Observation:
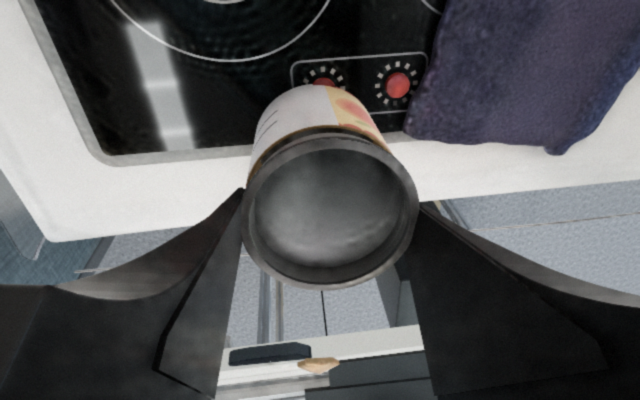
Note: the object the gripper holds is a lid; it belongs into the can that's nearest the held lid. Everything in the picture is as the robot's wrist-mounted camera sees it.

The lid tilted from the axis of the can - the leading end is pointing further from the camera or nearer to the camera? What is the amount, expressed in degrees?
5 degrees further
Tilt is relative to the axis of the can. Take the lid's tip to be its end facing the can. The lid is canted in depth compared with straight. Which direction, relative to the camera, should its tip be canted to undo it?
Toward the camera
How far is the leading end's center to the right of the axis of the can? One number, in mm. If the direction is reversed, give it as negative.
0.3
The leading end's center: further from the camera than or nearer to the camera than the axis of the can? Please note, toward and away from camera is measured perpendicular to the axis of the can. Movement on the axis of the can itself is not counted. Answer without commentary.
nearer
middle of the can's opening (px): [325, 198]
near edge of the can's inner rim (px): [311, 128]
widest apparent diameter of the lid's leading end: 156 px
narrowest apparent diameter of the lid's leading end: 133 px
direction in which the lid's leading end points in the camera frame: [-0.09, -0.50, 0.86]
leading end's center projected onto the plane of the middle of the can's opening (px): [325, 196]
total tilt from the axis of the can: 5 degrees
